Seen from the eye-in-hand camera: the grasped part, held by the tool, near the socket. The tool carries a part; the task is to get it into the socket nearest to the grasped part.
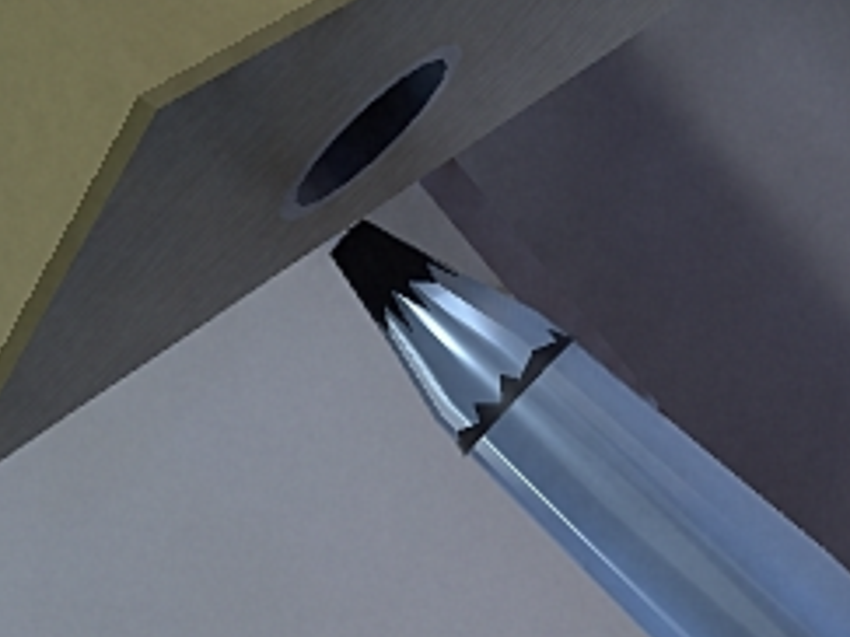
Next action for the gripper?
Tilt the part's back end 2° toward the bottom of the picture and 4° toward the viewer, pivoting on its leading end. Move the part 4.1 mm toward the top of the picture and 2.2 mm away from the viewer. Then guide it straight in.
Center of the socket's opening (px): (371, 133)
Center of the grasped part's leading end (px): (346, 236)
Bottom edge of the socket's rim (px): (296, 205)
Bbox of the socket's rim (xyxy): [294, 59, 447, 205]
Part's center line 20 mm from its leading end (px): (679, 541)
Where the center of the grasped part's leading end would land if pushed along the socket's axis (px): (299, 188)
